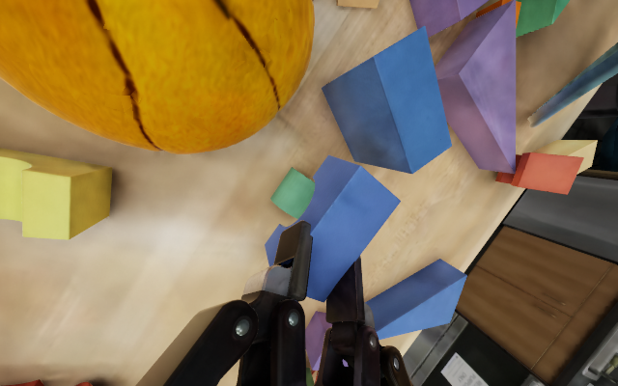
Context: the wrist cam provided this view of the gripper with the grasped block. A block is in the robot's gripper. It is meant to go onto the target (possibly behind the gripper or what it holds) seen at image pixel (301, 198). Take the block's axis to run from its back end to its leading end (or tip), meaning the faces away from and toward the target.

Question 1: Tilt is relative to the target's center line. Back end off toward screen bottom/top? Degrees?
Toward screen bottom, 3°
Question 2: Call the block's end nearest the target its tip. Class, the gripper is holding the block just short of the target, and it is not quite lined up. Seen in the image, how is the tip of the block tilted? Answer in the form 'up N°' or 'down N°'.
up 3°
